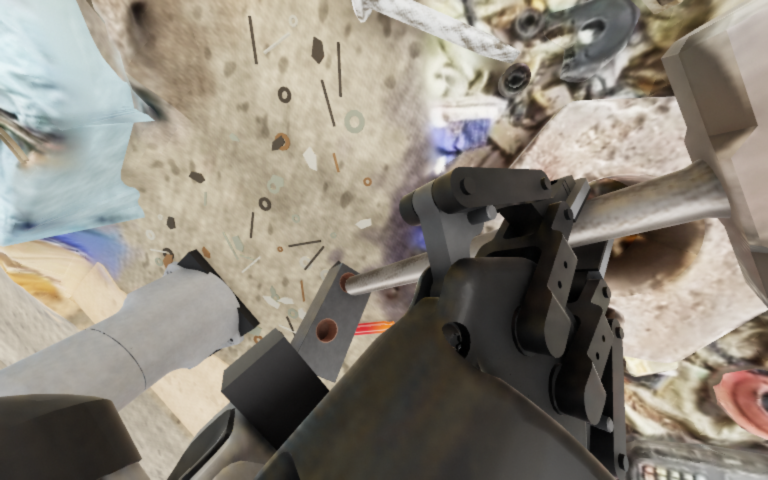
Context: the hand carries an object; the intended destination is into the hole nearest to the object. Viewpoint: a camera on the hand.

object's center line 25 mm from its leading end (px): (365, 282)

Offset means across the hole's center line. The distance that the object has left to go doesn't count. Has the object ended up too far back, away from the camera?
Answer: No

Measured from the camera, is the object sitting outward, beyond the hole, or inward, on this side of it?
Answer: Inward

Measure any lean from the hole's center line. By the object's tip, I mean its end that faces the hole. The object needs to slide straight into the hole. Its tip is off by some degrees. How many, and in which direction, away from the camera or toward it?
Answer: 8 degrees, toward the camera.

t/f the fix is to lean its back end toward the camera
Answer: true
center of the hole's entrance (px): (349, 282)
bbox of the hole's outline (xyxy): [340, 273, 357, 292]
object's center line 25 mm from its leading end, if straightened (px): (362, 283)
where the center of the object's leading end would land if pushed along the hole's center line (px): (347, 287)
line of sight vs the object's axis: 35°
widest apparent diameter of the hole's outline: 19 px
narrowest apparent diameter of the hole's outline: 17 px

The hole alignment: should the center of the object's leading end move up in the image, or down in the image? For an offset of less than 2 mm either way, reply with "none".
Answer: up

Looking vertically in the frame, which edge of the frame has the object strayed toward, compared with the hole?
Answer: The bottom edge
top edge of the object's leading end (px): (350, 277)
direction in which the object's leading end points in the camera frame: [-0.65, 0.29, 0.70]
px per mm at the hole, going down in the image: 0.8

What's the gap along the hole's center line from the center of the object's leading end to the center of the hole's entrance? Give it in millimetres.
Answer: Can't tell exactly at this size: about 2 to 33 mm. A closer look would settle it.
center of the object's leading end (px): (352, 286)
